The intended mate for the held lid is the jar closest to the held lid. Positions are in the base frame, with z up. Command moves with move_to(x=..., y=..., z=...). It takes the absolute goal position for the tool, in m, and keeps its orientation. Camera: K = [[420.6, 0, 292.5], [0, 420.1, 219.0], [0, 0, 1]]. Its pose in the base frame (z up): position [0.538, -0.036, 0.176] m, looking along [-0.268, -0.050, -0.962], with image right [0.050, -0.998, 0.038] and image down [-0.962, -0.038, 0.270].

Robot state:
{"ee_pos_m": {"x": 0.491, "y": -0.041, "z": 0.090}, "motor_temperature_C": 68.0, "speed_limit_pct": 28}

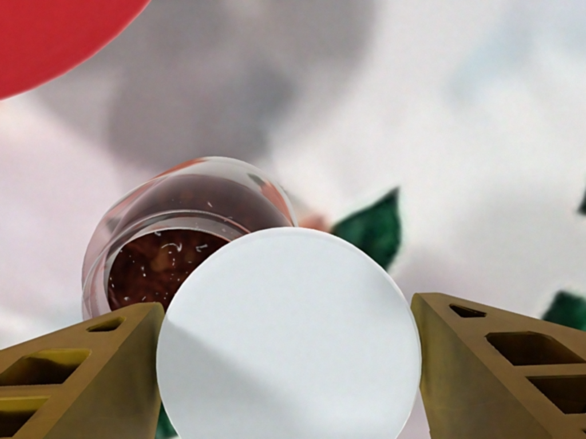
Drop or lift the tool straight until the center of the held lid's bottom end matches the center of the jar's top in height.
move_to(x=0.491, y=-0.041, z=0.080)
